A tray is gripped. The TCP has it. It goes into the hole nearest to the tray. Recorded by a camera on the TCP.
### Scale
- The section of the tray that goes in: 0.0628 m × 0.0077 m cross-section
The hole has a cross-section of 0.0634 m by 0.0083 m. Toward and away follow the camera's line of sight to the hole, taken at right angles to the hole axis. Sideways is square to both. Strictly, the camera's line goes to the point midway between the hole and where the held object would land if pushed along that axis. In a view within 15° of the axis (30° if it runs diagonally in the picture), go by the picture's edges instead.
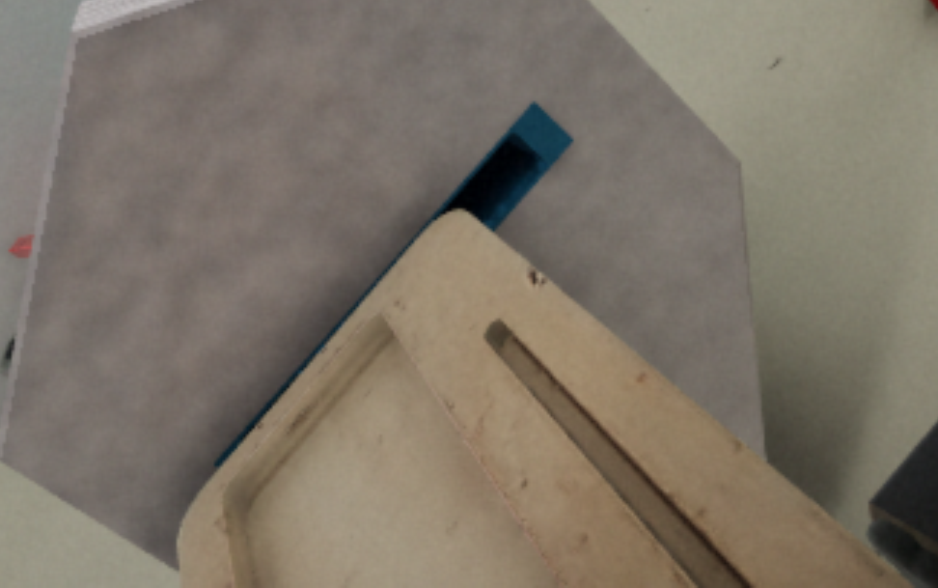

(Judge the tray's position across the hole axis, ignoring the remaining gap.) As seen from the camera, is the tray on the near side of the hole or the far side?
far
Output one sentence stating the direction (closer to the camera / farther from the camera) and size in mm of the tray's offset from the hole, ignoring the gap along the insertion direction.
The tray is 2 mm farther from the camera.
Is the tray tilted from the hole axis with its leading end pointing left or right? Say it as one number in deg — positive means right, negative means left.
0
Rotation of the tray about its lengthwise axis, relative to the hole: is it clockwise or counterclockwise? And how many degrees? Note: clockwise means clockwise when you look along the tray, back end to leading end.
counterclockwise, 1 deg
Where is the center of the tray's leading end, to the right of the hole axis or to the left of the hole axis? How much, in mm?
left, 14 mm
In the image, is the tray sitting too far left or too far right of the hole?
Left
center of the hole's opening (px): (396, 300)
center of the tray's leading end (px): (331, 372)
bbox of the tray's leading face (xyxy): [186, 211, 474, 531]
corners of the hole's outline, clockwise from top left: (513, 130), (548, 163), (280, 467), (240, 440)
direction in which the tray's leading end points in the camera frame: [-0.24, -0.19, 0.95]
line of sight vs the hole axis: 27 deg
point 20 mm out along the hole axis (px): (436, 355)
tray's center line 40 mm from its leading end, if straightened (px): (408, 533)
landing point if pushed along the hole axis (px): (325, 358)
